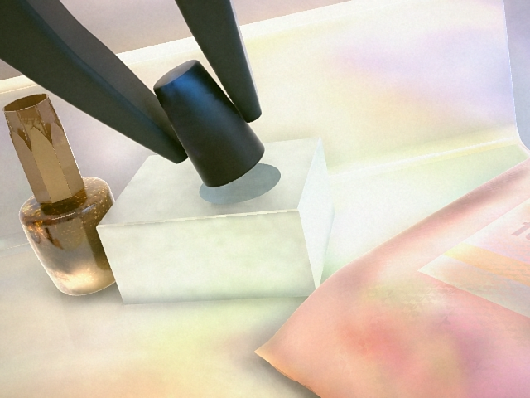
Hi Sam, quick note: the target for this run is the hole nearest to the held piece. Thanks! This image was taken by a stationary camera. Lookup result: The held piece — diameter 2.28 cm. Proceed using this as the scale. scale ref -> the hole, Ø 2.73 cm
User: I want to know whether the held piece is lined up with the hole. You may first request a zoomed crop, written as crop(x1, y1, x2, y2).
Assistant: crop(120, 40, 320, 240)
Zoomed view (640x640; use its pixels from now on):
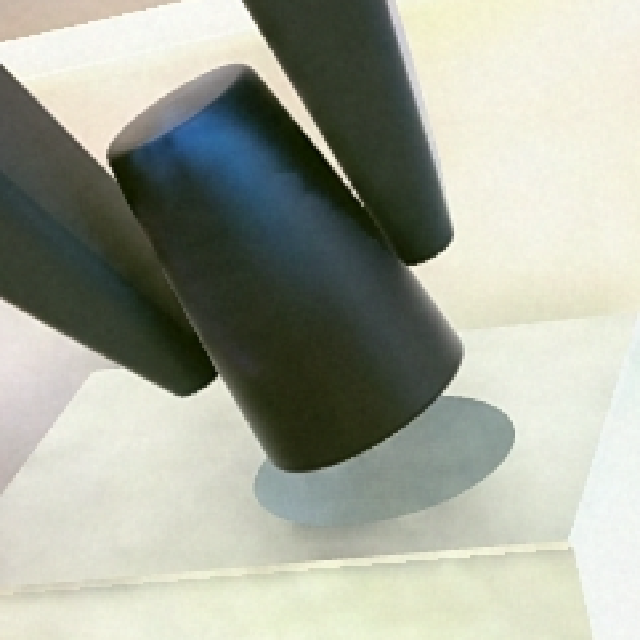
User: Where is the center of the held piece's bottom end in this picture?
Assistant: (368, 404)
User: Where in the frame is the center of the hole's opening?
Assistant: (383, 457)
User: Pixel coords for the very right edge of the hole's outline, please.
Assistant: (513, 424)
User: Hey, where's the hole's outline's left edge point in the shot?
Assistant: (253, 490)
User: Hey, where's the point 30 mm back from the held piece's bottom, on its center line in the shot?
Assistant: (207, 157)
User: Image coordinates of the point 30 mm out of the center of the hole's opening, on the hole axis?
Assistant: (314, 184)
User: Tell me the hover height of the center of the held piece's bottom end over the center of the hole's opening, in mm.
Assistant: 6.2 mm
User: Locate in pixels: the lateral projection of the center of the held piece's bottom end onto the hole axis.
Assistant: (370, 403)
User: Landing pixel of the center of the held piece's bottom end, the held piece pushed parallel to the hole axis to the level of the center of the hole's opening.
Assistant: (382, 459)
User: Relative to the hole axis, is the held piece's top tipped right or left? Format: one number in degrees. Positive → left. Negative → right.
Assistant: 18
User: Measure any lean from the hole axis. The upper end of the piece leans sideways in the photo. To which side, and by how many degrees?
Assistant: Left, 18°
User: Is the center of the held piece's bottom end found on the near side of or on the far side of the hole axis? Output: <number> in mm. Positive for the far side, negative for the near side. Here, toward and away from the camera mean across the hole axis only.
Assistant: -0.3
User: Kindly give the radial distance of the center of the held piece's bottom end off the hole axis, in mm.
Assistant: 0.3 mm
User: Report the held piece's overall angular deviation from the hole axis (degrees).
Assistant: 18°
